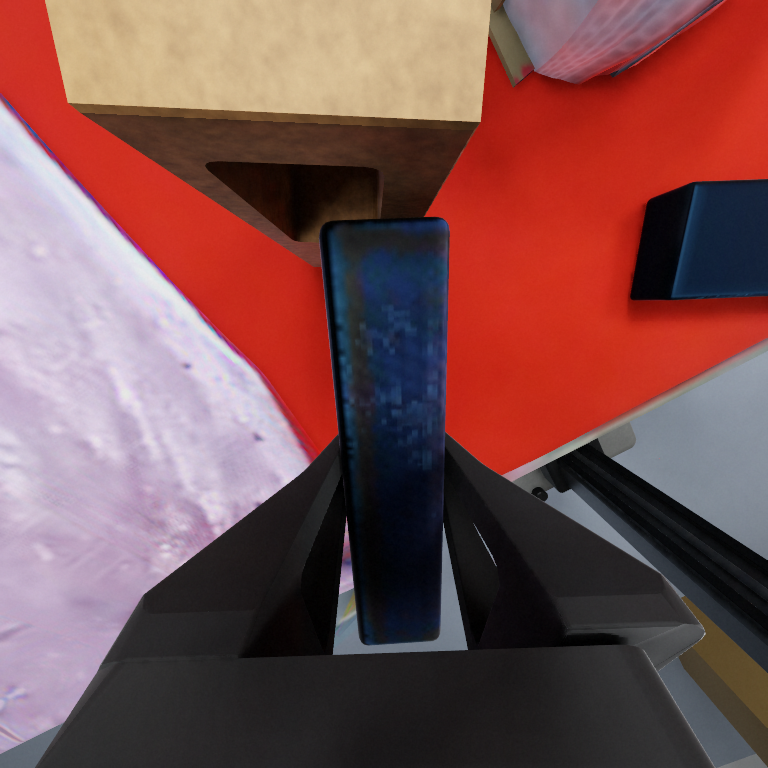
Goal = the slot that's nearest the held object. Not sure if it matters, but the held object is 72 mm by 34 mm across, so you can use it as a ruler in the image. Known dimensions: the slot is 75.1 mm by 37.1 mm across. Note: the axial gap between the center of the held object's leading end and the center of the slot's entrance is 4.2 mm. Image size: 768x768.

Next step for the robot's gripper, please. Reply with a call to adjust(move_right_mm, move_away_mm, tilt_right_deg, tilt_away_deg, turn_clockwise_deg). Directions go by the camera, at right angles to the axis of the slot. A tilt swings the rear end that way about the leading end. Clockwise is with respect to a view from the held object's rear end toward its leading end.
adjust(-19.7, -7.7, -4, -2, 0)
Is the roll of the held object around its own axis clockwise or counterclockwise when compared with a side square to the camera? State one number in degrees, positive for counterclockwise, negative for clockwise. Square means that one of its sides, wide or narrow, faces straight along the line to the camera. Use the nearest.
-2
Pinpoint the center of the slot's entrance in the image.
(322, 218)
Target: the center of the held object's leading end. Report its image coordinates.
(381, 240)
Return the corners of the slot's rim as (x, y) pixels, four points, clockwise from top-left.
(195, 160), (385, 167), (377, 244), (294, 241)
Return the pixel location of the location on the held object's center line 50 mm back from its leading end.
(386, 374)
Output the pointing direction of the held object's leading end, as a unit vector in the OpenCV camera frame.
[-0.04, -0.95, -0.30]
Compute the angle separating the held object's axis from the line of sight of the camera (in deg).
81°
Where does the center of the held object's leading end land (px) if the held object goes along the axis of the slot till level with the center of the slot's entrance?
(381, 227)
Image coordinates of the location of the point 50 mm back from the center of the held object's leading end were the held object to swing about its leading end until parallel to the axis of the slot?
(379, 375)
